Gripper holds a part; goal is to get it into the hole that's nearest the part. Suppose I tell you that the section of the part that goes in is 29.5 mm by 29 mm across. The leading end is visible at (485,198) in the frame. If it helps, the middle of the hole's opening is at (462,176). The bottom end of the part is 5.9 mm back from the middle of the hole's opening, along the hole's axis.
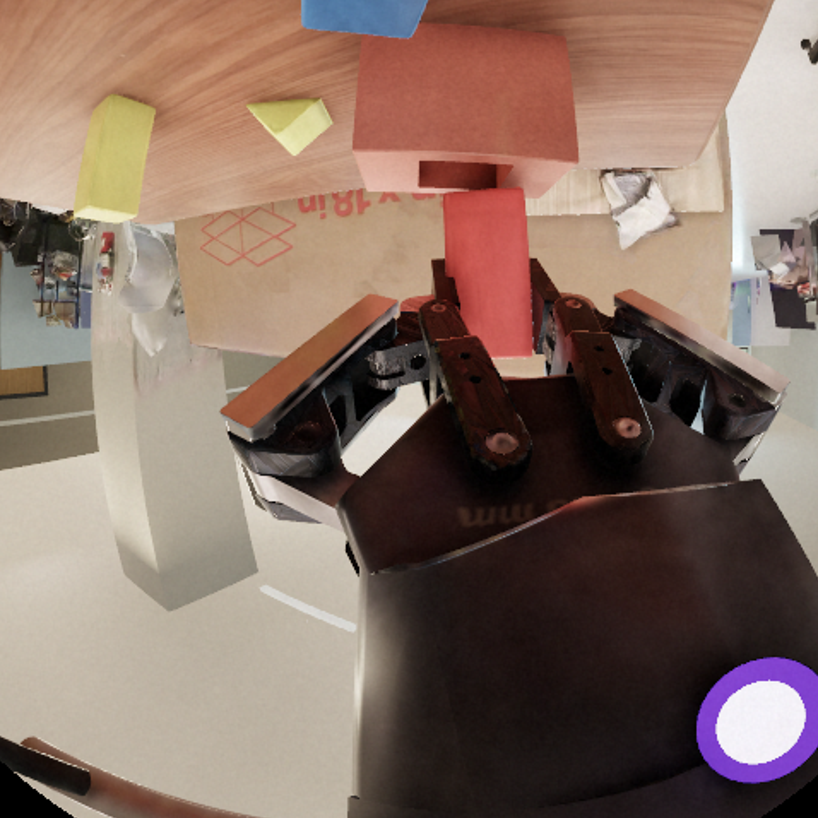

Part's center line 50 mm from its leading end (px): (491,328)
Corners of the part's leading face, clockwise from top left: (442,191), (524,185), (522,205), (452,210)
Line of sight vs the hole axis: 71.6°
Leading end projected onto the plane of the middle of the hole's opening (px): (485,184)
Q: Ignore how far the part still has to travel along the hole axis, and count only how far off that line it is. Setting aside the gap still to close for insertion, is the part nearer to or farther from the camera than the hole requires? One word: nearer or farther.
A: farther
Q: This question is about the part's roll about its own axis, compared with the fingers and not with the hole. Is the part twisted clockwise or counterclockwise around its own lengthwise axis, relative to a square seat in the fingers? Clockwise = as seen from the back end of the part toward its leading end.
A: Counterclockwise
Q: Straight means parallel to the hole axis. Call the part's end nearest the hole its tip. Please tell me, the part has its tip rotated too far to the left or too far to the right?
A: Too far to the left.
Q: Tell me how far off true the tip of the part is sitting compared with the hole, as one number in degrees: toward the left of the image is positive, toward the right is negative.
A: 3.4°
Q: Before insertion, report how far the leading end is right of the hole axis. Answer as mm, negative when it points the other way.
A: +8.8
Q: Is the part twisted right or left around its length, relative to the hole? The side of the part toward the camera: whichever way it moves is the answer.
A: Left
